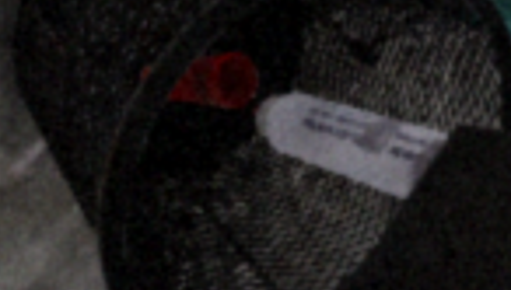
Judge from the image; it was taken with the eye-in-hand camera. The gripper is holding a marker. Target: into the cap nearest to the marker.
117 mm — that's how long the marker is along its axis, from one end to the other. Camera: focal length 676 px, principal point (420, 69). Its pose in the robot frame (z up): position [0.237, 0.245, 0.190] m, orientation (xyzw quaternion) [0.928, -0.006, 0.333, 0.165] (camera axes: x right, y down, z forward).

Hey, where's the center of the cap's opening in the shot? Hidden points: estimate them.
(238, 80)
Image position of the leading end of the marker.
(254, 110)
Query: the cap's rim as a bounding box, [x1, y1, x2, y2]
[219, 55, 256, 104]
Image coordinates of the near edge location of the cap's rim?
(219, 79)
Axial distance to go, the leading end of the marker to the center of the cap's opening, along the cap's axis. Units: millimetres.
10.5 mm
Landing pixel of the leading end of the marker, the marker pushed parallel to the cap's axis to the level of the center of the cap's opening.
(223, 109)
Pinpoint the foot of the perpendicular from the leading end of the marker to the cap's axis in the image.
(268, 79)
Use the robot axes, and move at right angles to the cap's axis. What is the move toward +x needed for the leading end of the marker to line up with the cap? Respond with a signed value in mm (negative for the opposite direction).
5.5
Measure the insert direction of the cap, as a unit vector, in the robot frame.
[-0.34, -0.27, -0.90]
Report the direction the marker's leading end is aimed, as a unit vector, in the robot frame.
[-0.13, -0.14, -0.98]
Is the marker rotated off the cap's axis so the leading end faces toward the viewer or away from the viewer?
away
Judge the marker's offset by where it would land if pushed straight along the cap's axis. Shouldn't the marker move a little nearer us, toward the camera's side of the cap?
No
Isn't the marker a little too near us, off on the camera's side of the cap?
Yes
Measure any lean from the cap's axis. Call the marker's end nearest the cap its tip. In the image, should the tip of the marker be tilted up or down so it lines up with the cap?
down
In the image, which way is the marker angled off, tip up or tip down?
Tip up
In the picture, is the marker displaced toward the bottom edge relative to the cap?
Yes
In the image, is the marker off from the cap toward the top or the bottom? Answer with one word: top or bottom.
bottom
